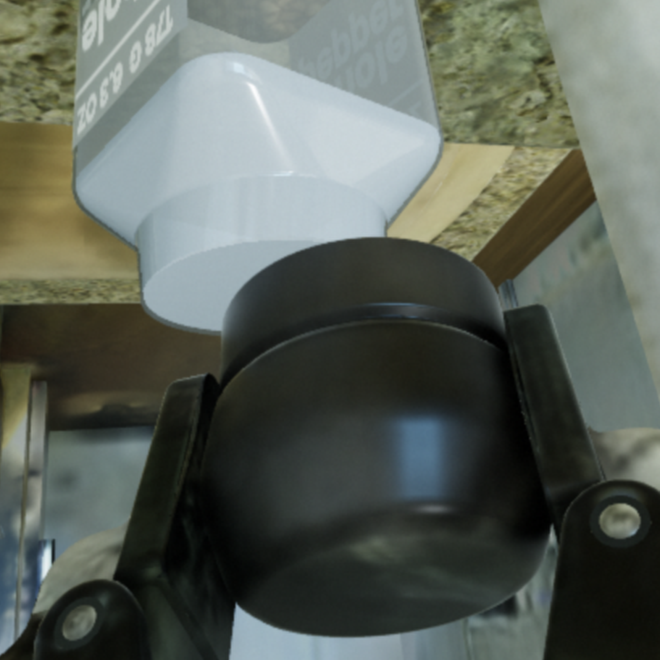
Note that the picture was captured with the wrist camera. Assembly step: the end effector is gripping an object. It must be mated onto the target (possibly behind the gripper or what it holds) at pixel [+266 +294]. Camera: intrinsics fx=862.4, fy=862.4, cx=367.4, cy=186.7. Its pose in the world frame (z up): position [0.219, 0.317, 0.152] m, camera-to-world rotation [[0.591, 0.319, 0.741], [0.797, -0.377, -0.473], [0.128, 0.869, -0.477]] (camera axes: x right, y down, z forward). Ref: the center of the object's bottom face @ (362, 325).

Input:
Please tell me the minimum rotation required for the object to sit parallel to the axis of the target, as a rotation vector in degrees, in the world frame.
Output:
[8, 13, 0]

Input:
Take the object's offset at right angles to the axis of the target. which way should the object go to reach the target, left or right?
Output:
left

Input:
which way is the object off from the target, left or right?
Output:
right

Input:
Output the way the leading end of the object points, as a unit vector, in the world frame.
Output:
[0.22, -0.14, -0.96]

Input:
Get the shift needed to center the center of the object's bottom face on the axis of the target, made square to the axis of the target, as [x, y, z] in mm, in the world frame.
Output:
[-11.0, -11.2, 0.0]

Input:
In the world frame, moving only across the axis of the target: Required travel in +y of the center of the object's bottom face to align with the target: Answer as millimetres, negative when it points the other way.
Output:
-11

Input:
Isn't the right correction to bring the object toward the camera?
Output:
Yes

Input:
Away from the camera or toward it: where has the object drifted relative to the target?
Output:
Away from it

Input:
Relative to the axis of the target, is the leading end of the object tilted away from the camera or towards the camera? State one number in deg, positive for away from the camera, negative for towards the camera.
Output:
15

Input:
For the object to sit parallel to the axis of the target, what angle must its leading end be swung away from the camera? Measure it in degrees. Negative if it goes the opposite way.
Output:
-15

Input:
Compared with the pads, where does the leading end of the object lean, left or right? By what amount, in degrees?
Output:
1° left

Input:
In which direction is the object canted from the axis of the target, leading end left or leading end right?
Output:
right

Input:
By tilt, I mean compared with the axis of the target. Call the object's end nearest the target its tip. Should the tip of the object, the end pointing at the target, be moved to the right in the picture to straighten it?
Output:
No

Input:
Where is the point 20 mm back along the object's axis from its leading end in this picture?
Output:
(374, 432)

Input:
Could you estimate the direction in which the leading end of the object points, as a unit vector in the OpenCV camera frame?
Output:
[-0.10, -0.72, 0.69]

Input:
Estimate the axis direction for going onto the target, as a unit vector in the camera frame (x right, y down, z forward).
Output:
[-0.13, -0.87, 0.48]

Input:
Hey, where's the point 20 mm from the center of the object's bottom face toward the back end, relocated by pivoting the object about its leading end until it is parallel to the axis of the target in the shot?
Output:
(378, 444)

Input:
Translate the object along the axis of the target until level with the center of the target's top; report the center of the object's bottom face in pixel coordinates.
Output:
(357, 288)

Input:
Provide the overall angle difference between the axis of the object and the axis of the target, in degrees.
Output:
15
